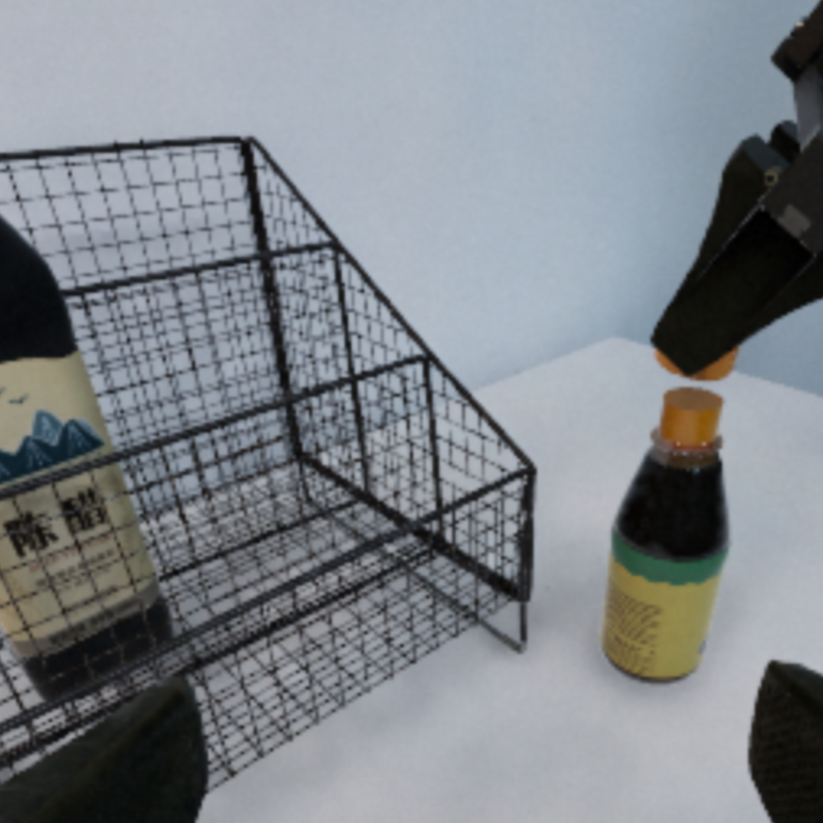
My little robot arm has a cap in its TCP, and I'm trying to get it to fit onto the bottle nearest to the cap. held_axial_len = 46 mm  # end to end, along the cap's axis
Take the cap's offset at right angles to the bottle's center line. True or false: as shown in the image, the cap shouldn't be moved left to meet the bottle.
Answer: True
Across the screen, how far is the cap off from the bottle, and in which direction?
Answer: 2.8 mm to the left
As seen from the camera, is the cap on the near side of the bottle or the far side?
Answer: near
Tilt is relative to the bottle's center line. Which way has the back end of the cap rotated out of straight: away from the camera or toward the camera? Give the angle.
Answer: Toward the camera, 4°
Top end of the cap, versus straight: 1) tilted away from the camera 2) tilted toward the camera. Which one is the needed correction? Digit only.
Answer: 1
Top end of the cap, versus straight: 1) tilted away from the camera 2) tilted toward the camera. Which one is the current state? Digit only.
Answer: 2
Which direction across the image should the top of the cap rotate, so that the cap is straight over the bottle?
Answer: Left
